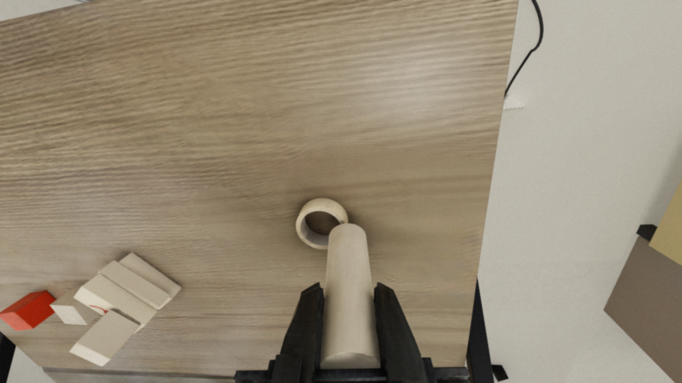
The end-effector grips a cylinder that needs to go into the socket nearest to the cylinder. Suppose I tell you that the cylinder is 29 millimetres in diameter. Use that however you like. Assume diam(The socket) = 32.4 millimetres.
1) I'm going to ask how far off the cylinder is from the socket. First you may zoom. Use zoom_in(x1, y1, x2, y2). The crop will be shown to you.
zoom_in(210, 130, 460, 380)
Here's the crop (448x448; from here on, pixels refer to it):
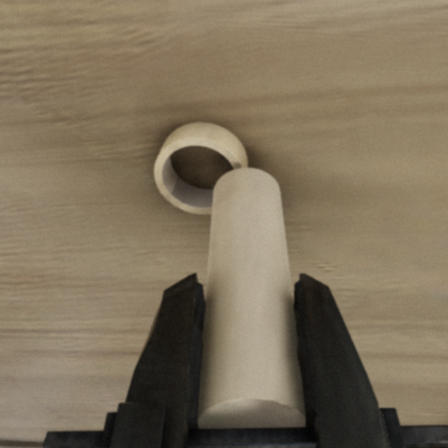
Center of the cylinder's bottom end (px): (246, 193)
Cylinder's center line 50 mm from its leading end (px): (248, 293)
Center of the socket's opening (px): (198, 178)
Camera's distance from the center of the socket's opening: 19.4 cm
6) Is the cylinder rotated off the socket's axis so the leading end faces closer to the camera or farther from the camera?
Closer
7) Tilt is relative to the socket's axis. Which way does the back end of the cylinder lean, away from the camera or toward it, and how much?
Away from the camera, 3.5 degrees.
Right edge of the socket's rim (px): (235, 186)
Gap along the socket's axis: 2.5 mm
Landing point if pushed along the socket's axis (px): (247, 190)
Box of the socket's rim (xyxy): [162, 145, 235, 207]
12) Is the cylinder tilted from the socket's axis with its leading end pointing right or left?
Left
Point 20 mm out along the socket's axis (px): (189, 206)
